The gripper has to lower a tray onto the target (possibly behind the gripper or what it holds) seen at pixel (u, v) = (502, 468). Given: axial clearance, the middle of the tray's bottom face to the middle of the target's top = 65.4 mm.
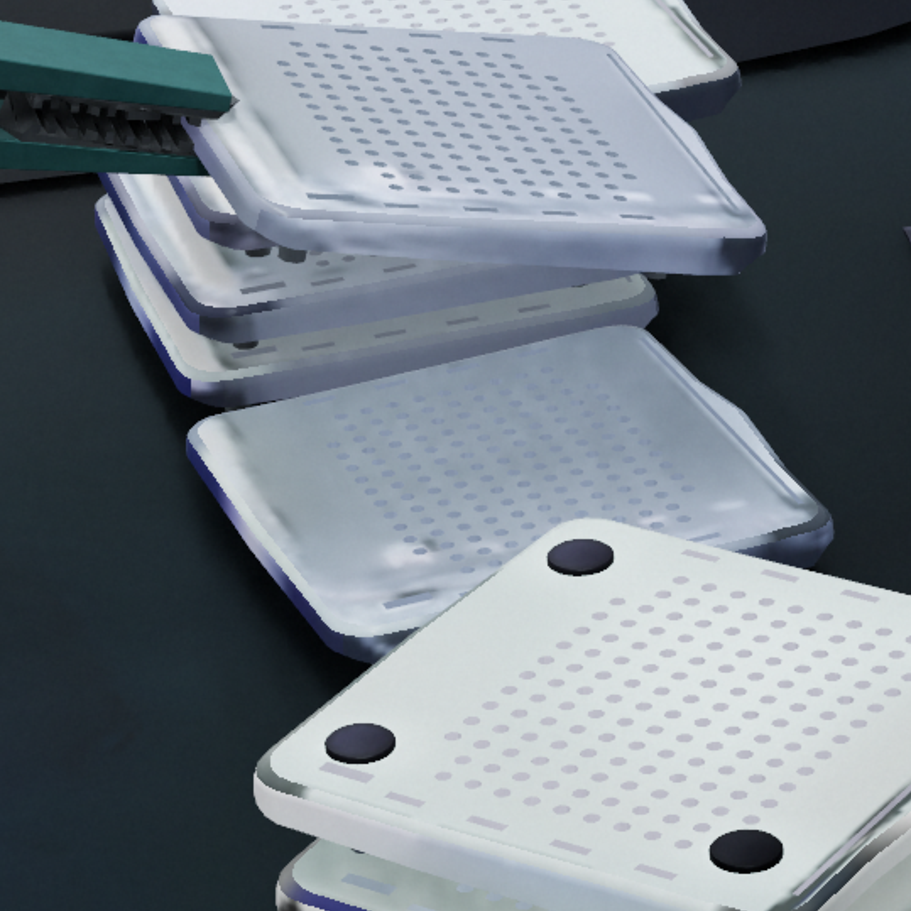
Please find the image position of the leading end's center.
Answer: x=422, y=193

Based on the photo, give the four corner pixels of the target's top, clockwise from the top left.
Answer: x=171, y=421, x=648, y=313, x=850, y=518, x=340, y=640

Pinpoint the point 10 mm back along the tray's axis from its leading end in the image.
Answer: x=430, y=151

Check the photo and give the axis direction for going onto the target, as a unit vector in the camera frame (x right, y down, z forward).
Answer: [0.08, 0.88, 0.46]

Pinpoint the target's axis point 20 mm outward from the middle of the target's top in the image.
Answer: x=497, y=390

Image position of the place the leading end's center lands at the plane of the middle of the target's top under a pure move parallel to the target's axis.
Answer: x=441, y=452

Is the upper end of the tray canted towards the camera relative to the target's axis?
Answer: no

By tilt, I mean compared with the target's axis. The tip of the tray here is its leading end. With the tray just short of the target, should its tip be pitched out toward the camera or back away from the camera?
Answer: Back away from the camera

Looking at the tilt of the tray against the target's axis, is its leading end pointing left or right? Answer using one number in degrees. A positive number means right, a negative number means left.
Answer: -14

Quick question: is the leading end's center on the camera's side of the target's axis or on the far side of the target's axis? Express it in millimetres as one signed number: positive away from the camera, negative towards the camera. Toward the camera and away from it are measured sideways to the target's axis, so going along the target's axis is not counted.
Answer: 10.3

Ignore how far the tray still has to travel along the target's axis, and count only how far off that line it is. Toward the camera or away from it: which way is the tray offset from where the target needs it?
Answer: Away

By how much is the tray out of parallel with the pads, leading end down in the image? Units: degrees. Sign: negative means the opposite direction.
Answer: 89

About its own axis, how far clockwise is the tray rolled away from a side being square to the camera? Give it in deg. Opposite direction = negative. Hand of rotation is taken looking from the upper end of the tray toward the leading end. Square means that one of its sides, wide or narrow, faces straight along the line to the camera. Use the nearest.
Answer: -19

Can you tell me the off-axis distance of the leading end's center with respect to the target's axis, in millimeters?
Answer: 17.0 mm
